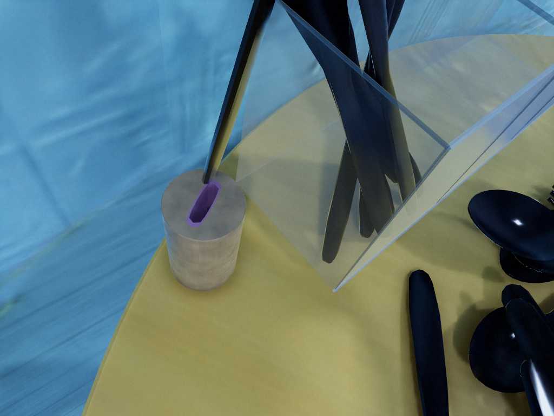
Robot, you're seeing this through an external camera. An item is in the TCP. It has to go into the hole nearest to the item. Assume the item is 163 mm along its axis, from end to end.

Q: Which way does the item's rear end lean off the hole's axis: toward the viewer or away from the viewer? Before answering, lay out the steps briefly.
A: Leading end at (209, 177)
50 mm back along its center line: (245, 66)
If it were straight, that would be at (213, 52)
The difference has a component of 8.9 px toward the viewer
At about 3.19 px/mm, that's 8.9 / 3.19 = 2.8 mm
Its rear end leans asin(2.8 / 50) = 3° that way, so its leading end points away from the viewer
Answer: Toward
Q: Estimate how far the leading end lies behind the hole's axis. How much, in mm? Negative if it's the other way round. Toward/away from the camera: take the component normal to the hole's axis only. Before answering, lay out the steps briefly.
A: Leading end at (209, 177), hole at (204, 202)
Gap along the axis ≈ 7.7 mm
Pushed straight in, it lands at (208, 190)
Its miss has a component of 12.6 px away from the viewer
Scale that way ≈ 2.58 px/mm
Offset = 12.6 / 2.58 = 4.9 mm
Answer: 4.9
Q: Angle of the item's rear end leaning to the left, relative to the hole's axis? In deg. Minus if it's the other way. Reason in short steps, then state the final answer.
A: Leading end at (209, 177)
50 mm back along its center line: (245, 66)
If it were straight, that would be at (213, 52)
The difference has a component of 32.5 px to the right
At about 4.57 px/mm, that's 32.5 / 4.57 = 7.1 mm
Its rear end leans asin(7.1 / 50) = 8° that way, so its leading end points to the left
Answer: -8
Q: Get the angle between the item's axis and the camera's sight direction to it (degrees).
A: 31
